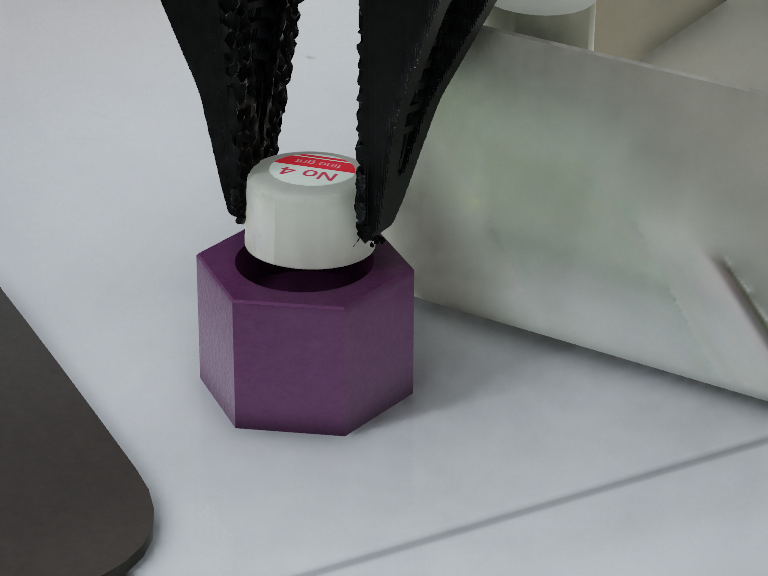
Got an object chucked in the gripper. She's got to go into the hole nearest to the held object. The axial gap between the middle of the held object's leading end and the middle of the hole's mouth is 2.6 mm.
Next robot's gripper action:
Swing the object's top 3 degrees closer to the camera, pivoting on its lower end. Move the object 1 mm left and 3 mm closer to the camera. Then guide it straight in.
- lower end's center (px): (310, 244)
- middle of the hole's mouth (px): (304, 260)
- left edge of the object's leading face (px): (244, 243)
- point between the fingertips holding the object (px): (310, 226)
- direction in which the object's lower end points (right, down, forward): [-0.03, 0.92, 0.40]
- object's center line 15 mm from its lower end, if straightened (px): (309, 185)
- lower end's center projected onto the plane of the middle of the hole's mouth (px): (310, 254)
